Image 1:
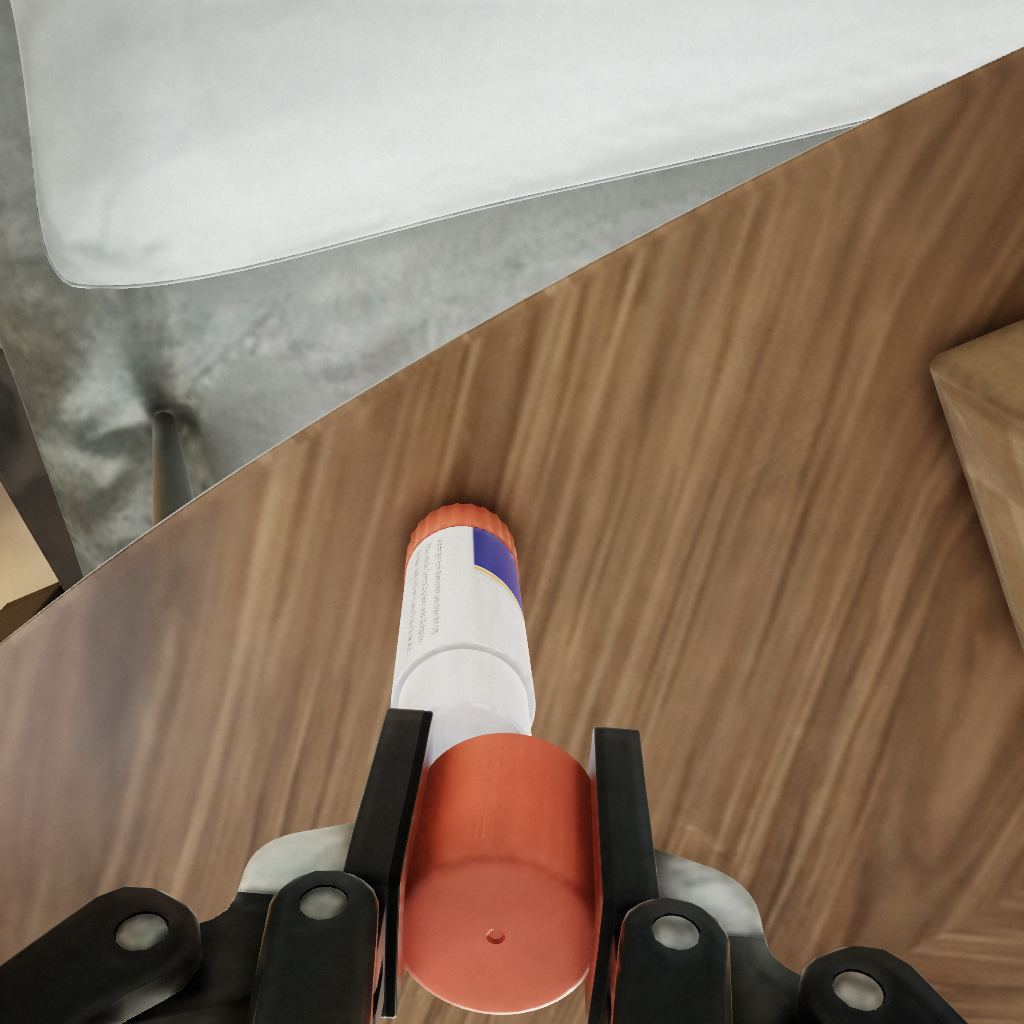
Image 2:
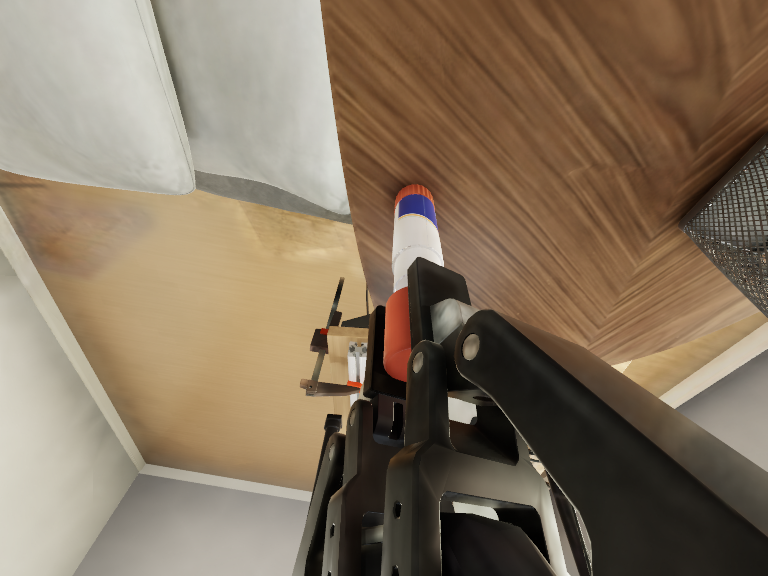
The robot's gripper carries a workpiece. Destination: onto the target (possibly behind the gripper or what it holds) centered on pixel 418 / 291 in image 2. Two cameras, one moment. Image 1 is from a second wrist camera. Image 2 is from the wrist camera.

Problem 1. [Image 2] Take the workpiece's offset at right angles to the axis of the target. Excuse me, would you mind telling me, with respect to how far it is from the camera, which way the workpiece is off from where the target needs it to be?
Too near the camera
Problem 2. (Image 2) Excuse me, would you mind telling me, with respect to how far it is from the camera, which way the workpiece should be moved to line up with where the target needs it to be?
Farther from the camera
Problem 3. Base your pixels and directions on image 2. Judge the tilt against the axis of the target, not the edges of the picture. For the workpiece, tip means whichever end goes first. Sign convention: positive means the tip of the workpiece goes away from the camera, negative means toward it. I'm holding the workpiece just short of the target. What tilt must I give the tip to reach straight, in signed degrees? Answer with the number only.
7
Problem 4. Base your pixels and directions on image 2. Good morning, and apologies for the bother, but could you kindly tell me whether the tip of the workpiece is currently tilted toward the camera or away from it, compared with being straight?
Toward
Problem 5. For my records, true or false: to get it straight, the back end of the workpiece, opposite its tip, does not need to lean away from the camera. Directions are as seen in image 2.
True
